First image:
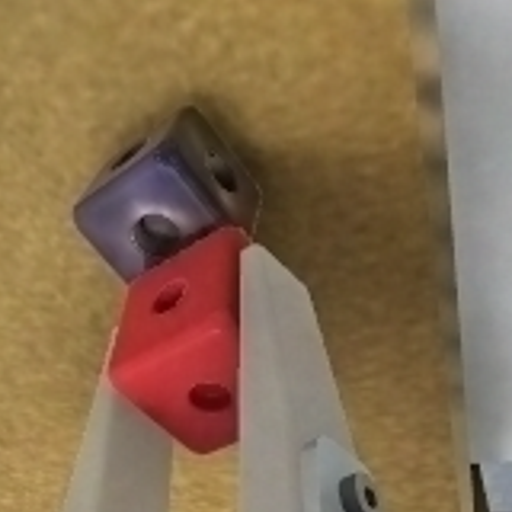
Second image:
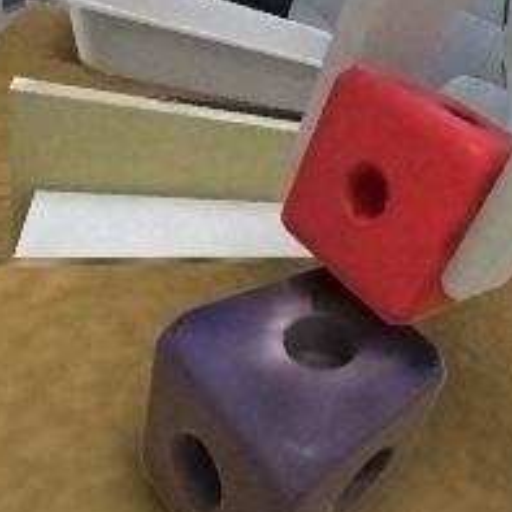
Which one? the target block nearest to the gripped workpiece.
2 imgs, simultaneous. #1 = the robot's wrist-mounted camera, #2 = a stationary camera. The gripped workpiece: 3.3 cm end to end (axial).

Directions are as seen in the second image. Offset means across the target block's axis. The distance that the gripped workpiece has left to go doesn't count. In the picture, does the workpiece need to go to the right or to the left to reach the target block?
It needs to go to the left.
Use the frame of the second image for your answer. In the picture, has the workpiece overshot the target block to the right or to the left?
It has overshot to the right.
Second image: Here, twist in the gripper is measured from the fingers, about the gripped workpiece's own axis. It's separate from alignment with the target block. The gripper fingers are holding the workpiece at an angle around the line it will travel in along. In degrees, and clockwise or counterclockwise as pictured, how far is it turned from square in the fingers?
2 degrees, clockwise
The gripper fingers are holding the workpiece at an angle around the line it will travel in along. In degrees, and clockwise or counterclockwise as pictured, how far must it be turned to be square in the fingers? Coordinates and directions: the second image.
2 degrees, counterclockwise
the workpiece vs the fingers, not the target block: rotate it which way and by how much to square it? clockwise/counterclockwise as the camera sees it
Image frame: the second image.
counterclockwise, 2°
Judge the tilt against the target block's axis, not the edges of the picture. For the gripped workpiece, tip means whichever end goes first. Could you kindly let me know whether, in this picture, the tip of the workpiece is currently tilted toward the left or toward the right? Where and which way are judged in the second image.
The tip is tilted toward the left.
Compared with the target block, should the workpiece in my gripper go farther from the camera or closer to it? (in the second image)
It should go closer to the camera.
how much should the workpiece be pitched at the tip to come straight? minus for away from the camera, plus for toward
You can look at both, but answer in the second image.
-7°
